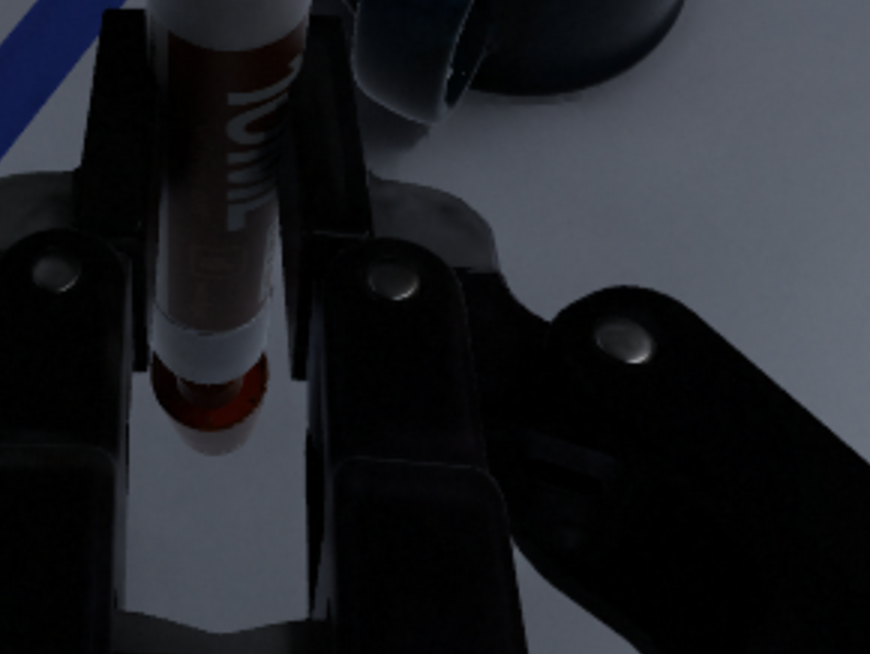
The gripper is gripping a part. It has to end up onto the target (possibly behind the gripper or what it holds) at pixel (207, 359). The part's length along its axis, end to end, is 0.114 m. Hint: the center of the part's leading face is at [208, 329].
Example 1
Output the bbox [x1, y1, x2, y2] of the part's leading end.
[149, 276, 266, 385]
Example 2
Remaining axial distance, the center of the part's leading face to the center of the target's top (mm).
6.1 mm
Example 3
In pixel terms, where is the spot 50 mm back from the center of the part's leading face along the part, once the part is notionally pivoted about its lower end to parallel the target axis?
[190, 184]
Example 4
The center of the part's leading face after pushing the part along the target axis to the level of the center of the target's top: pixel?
[209, 342]
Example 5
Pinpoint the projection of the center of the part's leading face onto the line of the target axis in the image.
[206, 346]
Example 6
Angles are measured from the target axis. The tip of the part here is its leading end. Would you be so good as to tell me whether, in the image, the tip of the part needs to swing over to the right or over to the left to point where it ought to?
It needs to swing 5° over to the right.
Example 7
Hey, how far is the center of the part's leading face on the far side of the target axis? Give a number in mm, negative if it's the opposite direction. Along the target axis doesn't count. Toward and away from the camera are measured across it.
2.7
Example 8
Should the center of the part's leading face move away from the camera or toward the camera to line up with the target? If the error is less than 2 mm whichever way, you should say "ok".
Toward
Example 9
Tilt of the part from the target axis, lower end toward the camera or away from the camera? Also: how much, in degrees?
Toward, 5°
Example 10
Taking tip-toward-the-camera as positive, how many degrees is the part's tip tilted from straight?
5 degrees
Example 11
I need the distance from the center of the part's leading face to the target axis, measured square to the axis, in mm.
2.7 mm
